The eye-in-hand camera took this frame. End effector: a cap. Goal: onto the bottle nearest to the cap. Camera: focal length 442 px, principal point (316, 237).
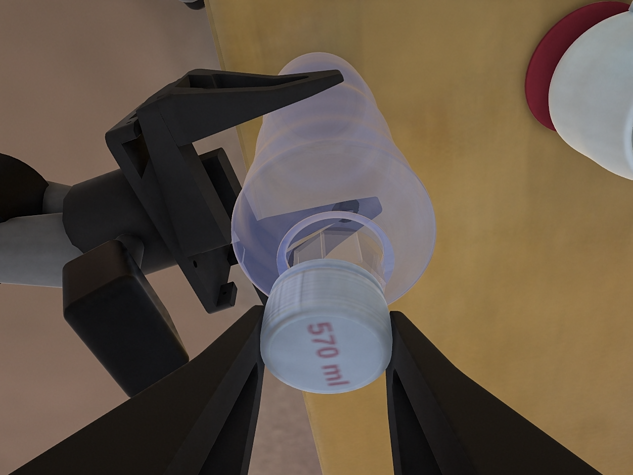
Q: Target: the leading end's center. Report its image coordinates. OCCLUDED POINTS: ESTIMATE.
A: (326, 302)
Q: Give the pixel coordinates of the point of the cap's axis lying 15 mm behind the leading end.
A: (325, 344)
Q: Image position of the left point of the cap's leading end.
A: (269, 304)
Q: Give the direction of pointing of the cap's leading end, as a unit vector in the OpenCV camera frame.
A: [0.04, -0.58, 0.82]
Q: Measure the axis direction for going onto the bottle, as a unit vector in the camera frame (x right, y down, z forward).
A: [-0.02, -0.50, 0.86]
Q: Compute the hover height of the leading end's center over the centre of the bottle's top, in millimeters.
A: 3 mm
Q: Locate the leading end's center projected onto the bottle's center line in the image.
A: (338, 302)
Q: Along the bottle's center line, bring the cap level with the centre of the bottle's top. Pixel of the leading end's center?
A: (326, 297)
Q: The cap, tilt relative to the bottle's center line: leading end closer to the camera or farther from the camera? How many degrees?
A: closer, 5 degrees
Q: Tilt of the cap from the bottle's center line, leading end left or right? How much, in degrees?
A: right, 4 degrees
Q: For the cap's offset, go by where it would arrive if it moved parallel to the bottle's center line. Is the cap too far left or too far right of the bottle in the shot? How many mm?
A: Left, 3 mm
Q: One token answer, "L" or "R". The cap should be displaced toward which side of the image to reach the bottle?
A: R
